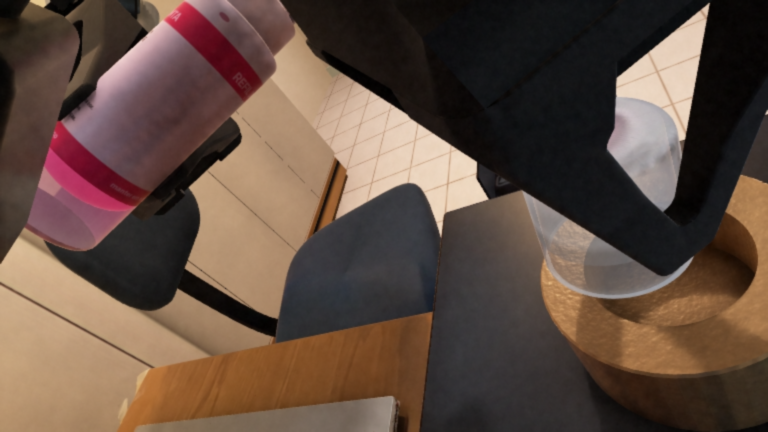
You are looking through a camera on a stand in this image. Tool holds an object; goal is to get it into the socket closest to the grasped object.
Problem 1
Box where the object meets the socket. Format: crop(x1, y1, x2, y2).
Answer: crop(408, 50, 768, 410)
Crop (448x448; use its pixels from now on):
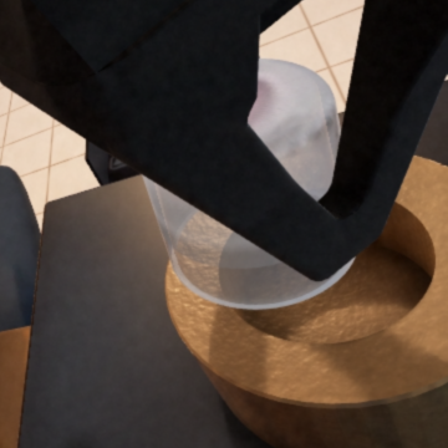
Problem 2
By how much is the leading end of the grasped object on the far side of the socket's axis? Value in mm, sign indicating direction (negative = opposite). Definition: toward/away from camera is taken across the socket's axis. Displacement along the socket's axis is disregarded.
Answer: +1
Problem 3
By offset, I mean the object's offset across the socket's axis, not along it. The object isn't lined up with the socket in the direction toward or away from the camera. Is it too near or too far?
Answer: Too far
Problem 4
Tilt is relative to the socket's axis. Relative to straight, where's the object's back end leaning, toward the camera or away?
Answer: It's leaning away from the camera.
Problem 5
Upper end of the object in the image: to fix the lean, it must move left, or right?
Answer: left
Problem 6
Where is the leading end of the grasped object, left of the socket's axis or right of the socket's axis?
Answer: left
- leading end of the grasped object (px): (257, 241)
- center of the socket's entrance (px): (316, 259)
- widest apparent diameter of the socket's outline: 217 px
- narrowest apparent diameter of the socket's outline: 155 px
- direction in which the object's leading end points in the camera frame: [0.44, 0.70, 0.56]
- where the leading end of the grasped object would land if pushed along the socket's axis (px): (270, 268)
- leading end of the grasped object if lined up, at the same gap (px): (305, 230)
